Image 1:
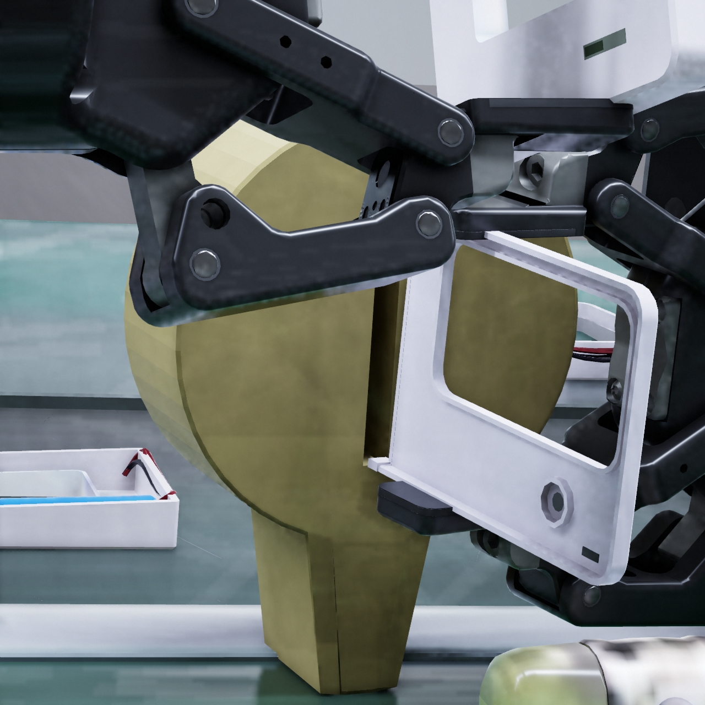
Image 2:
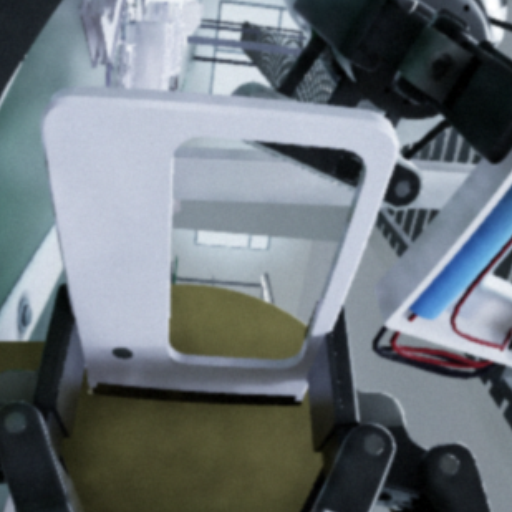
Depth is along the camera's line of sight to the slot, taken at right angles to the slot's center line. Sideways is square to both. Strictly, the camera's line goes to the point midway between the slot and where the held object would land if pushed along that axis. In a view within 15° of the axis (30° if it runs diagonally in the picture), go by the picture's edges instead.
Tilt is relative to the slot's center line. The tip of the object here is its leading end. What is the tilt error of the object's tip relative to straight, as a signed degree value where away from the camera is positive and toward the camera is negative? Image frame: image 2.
+7°
